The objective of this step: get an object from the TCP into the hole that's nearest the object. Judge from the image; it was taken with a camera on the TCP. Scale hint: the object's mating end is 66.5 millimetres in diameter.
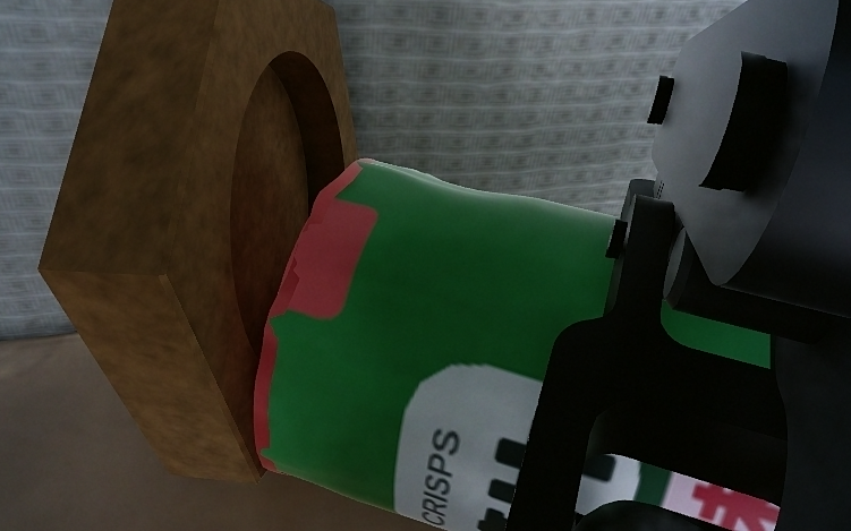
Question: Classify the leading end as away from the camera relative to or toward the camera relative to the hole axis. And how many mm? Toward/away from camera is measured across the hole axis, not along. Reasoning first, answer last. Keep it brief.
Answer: Leading end at (329, 312), hole at (302, 217)
Gap along the axis ≈ 7.9 mm
Pushed straight in, it lands at (293, 310)
Its miss has a component of 3.6 px toward the camera
Scale that way ≈ 1.62 px/mm
Offset = 3.6 / 1.62 = 2.2 mm
So: Toward, 2.2 mm
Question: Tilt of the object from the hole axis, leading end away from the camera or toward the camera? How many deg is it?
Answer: Away, 3°
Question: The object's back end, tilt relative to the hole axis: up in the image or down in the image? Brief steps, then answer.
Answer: Leading end at (329, 312)
30 mm back along its center line: (466, 352)
If it were straight, that would be at (471, 320)
The difference has a component of 30.8 px down in the image
At about 4.95 px/mm, that's 30.8 / 4.95 = 6.2 mm
Its back end leans asin(6.2 / 30) = 12° that way, so its leading end points up in the image
So: Down
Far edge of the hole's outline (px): (345, 228)
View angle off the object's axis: 72°
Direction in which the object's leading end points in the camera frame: [-0.95, -0.25, 0.21]
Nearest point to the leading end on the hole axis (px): (337, 218)
